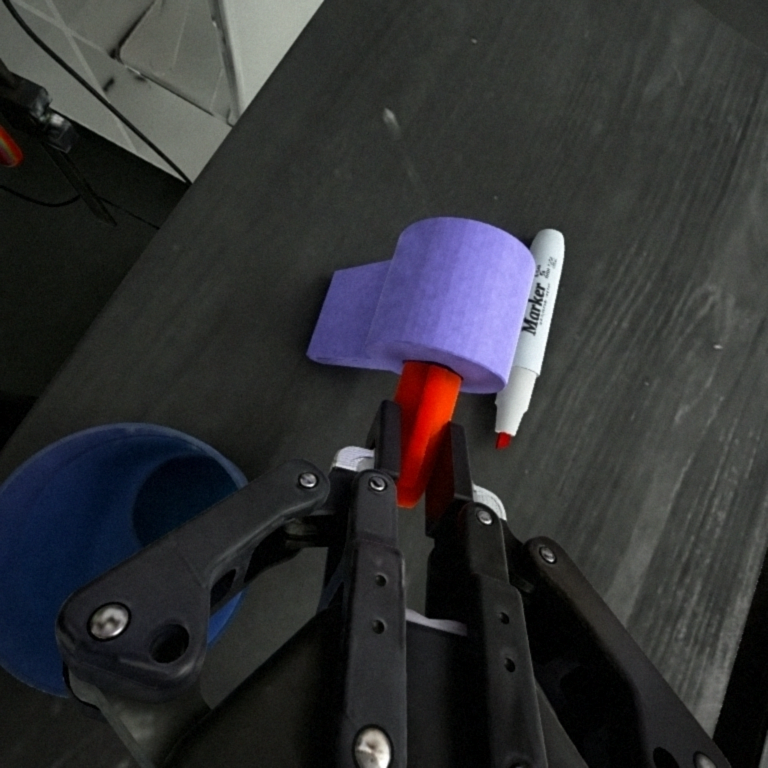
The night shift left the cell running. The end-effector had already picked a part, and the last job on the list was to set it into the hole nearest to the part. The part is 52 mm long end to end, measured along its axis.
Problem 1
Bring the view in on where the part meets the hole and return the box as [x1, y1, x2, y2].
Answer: [340, 330, 550, 540]
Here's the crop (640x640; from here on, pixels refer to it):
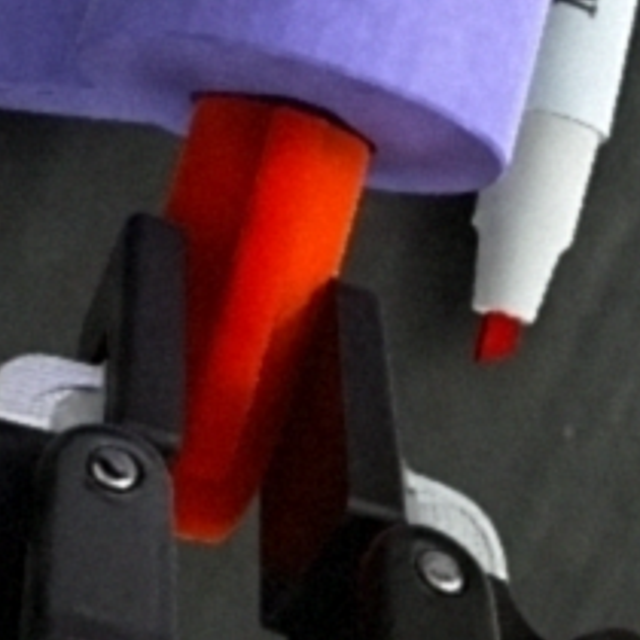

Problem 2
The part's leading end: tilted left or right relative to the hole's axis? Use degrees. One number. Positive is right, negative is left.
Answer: 0

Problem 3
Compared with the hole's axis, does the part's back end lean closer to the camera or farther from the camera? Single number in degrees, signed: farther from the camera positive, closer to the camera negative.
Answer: -2

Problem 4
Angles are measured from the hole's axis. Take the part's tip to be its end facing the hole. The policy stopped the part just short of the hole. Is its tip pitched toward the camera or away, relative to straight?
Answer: Its tip is pitched away from the camera.

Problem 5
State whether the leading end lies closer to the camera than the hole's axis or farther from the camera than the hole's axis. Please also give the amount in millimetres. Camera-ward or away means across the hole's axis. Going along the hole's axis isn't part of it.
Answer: Closer, 1.8 mm

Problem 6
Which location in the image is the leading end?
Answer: (284, 124)

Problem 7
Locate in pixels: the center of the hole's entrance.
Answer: (283, 122)

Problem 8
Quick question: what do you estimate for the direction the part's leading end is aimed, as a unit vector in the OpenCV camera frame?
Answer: [0.29, -0.93, 0.22]

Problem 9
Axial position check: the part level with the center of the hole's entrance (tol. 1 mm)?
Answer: Yes

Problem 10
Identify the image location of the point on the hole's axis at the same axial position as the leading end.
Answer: (282, 127)

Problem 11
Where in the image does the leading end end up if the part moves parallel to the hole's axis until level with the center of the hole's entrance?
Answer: (286, 119)
